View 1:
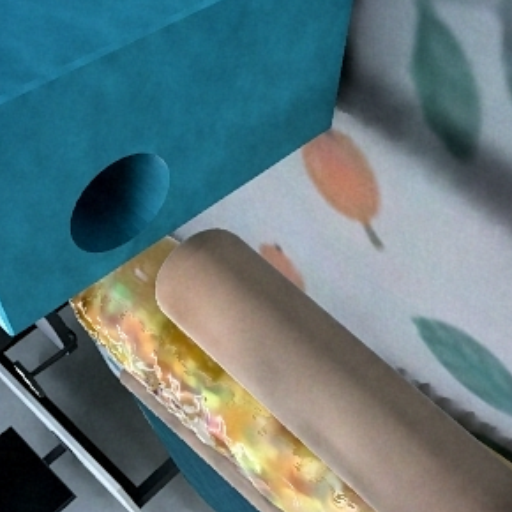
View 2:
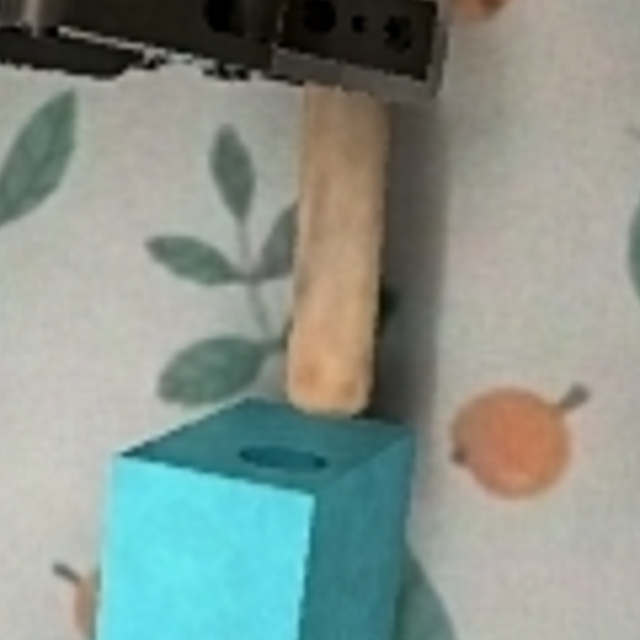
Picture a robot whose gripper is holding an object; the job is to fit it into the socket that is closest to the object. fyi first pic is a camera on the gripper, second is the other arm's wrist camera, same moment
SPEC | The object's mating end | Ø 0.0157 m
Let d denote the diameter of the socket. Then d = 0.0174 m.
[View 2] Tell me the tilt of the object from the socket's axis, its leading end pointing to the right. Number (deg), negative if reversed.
1
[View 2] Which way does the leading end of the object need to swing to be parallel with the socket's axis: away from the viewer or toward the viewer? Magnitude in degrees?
0 degrees
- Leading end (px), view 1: (182, 257)
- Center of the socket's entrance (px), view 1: (122, 204)
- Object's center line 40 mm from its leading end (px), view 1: (379, 433)
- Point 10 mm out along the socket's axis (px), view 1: (168, 245)
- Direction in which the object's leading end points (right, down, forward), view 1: [-0.74, -0.61, 0.29]
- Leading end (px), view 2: (326, 415)
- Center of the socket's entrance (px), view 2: (283, 459)
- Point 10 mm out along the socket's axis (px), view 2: (288, 406)
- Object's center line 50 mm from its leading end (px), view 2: (344, 145)
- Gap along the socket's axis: 9.0 mm
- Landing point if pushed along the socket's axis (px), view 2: (321, 462)
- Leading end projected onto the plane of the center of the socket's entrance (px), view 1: (143, 222)
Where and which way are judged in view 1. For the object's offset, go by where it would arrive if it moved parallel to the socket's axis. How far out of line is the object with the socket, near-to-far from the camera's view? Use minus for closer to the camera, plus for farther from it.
+7.3 mm
